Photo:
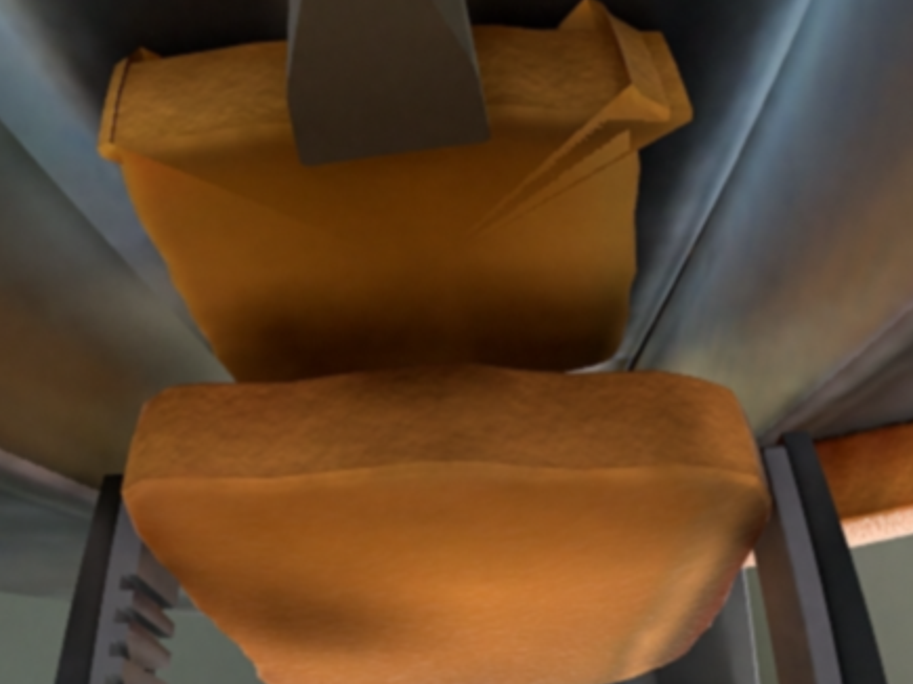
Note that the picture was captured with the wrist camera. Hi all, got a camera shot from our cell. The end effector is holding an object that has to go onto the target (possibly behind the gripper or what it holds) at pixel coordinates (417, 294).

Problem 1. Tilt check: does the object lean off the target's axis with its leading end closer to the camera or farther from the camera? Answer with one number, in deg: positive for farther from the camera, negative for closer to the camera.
17
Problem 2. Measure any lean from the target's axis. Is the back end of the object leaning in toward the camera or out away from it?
toward
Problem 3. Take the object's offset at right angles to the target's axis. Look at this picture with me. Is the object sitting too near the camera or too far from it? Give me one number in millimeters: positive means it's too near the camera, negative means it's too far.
-26.2 mm
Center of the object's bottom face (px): [464, 547]
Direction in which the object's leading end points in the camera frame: [-0.01, -0.83, 0.56]
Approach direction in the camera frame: [-0.09, -0.95, 0.30]
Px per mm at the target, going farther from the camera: 3.4
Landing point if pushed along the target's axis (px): [445, 363]
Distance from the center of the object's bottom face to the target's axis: 26.4 mm
